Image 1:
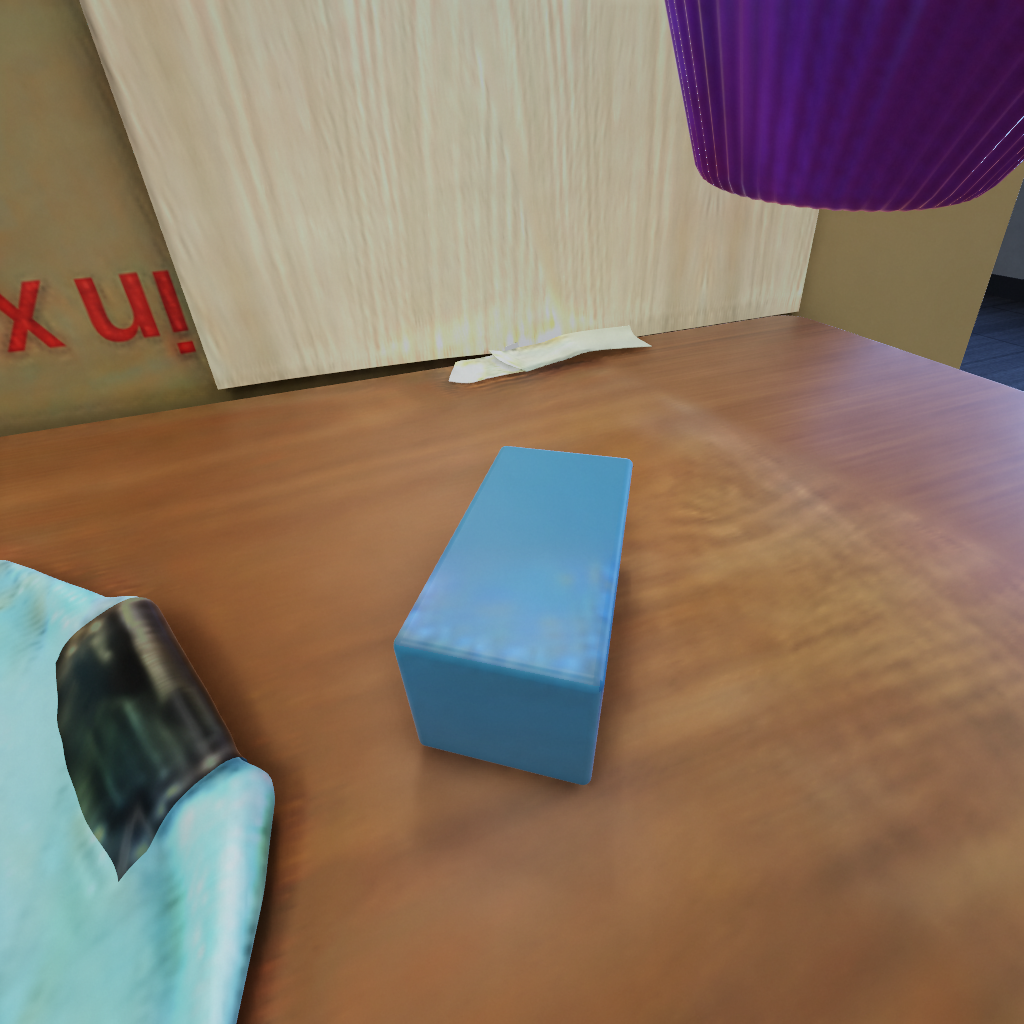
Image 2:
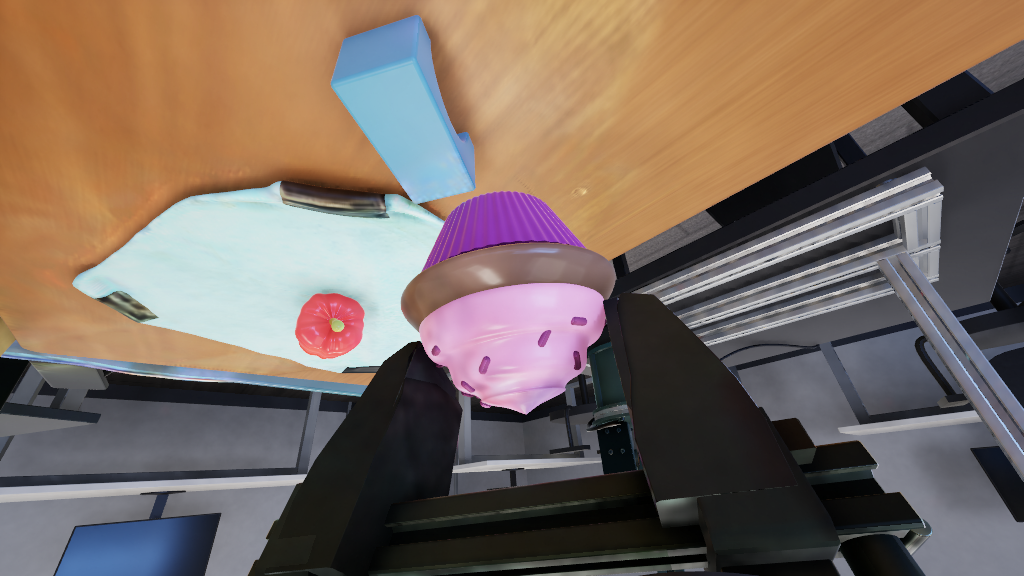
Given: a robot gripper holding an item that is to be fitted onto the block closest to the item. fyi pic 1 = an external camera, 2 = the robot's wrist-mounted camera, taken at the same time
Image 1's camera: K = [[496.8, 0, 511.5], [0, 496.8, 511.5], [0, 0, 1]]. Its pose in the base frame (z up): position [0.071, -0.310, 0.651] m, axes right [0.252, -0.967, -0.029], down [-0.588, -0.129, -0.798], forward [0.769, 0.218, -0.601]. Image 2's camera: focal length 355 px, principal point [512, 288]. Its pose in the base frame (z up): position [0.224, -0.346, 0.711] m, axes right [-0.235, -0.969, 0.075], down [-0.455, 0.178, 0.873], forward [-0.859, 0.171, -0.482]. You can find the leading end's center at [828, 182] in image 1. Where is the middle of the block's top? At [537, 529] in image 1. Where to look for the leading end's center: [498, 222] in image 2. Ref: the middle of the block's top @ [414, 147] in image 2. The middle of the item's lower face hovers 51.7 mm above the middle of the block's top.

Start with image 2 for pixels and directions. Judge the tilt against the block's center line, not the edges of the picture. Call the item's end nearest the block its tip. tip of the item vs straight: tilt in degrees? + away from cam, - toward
-5°
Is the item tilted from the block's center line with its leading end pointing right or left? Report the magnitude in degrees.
left, 5 degrees
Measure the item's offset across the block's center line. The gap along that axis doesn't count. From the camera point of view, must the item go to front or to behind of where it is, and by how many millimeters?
To behind, 19.6 mm
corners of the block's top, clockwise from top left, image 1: [500, 442], [634, 455], [604, 688], [387, 644]
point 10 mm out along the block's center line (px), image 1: [537, 483]
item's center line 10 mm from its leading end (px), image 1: [869, 66]
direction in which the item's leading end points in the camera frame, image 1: [0.02, 0.72, 0.70]
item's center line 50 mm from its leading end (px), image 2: [524, 404]
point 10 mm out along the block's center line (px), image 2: [413, 165]
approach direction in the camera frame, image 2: [-0.08, -0.87, 0.48]
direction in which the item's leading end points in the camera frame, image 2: [-0.14, -0.91, 0.38]
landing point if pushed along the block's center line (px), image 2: [490, 107]
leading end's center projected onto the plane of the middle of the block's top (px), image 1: [726, 529]
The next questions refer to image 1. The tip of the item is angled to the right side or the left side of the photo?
It is angled to the left side.
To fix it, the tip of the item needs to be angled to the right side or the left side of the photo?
It needs to be angled to the right side.
